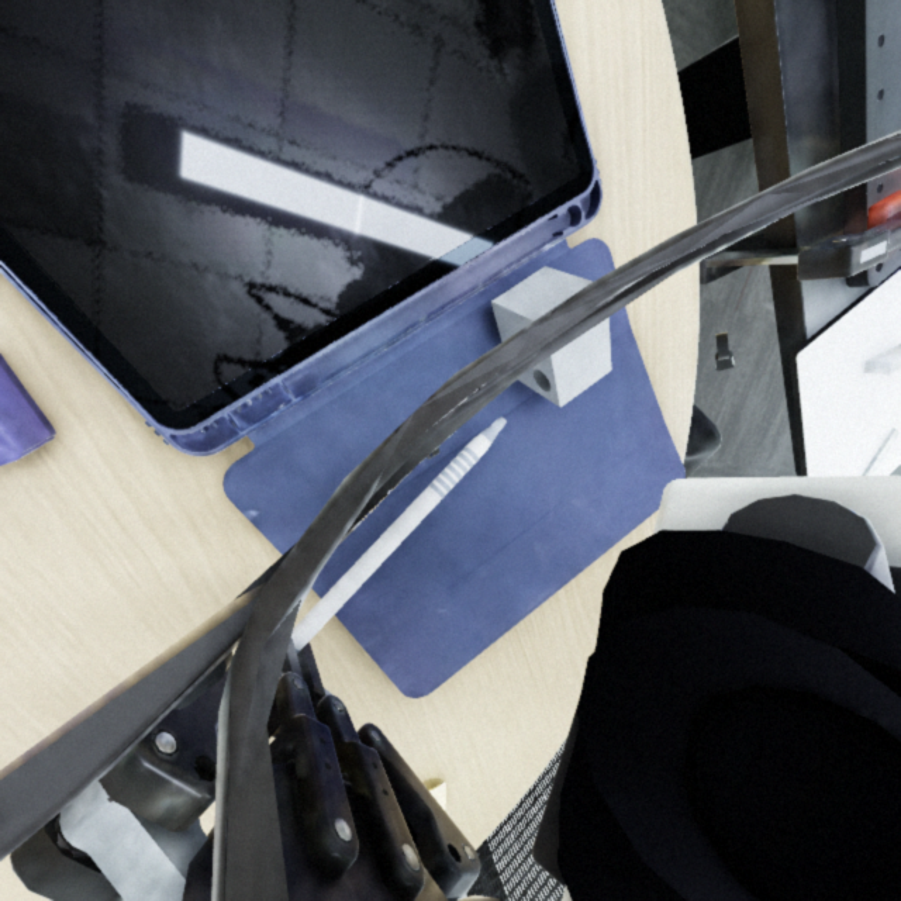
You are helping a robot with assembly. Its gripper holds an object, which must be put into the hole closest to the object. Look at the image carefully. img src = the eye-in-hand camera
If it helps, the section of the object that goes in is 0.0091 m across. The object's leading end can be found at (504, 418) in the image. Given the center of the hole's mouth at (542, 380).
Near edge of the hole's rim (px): (546, 377)
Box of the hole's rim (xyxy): [533, 369, 551, 392]
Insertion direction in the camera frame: [0.80, -0.57, 0.15]
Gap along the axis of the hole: 29 mm
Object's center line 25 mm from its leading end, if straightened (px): (464, 447)
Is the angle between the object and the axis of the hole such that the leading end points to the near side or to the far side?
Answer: Far side
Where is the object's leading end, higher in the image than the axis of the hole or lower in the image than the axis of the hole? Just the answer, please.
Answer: Lower
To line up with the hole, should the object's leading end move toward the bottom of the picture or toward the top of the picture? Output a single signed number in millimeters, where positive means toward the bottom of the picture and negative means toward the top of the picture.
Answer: -5
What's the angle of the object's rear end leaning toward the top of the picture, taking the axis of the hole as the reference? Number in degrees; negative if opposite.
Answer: -10.8
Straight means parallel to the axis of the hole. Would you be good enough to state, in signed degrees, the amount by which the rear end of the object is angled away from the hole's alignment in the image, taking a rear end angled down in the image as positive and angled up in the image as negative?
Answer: +10.8°
